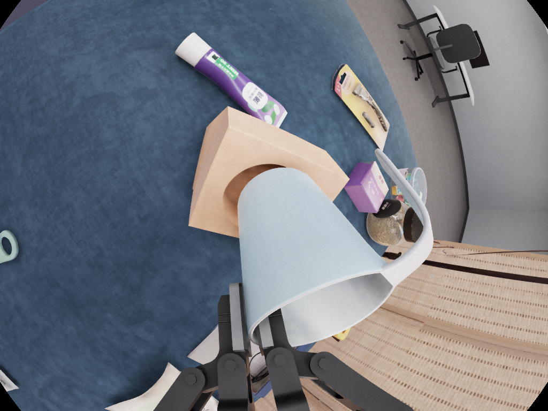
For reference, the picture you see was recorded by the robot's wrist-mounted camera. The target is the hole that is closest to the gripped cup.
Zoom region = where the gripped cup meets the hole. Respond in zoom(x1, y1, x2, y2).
zoom(160, 40, 470, 350)
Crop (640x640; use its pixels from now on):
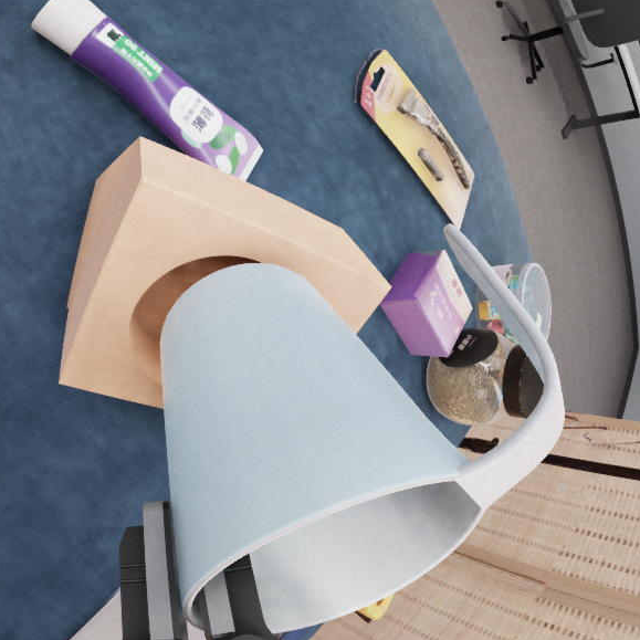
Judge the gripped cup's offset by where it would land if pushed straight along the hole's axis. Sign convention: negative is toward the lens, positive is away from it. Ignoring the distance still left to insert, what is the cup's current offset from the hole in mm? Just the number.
-1.8
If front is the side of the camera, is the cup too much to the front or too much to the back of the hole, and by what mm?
Too much to the front, 1.8 mm.
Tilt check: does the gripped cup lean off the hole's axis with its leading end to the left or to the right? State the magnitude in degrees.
3° left
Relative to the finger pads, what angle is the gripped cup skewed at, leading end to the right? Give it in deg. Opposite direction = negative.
-4
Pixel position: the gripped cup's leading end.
[243, 335]
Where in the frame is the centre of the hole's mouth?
[216, 332]
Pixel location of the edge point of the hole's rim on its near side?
[193, 260]
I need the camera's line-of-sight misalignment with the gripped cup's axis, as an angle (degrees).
40
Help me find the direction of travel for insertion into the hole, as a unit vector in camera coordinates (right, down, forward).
[-0.20, -0.63, 0.75]
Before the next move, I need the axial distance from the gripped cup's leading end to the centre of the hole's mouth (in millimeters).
8.3
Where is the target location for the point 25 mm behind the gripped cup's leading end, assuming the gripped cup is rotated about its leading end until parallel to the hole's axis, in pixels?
[258, 379]
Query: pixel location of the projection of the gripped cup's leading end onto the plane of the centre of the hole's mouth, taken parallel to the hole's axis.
[239, 322]
